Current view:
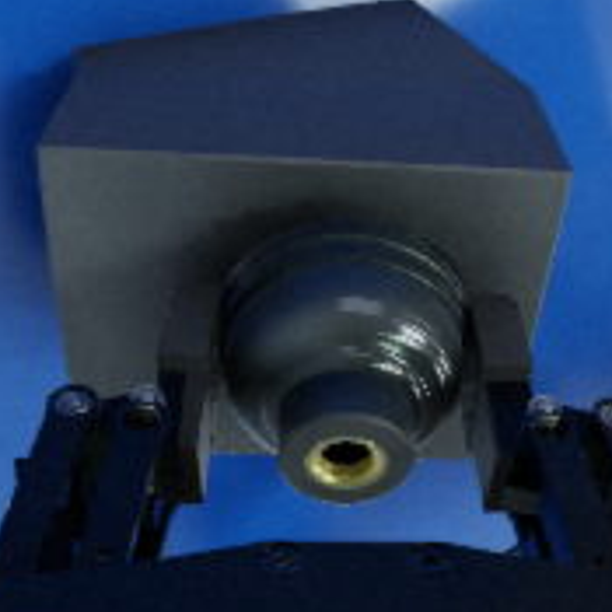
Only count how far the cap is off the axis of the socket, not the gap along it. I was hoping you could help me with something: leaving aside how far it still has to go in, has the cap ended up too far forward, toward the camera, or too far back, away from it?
forward
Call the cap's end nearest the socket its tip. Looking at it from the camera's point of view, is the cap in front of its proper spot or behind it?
front
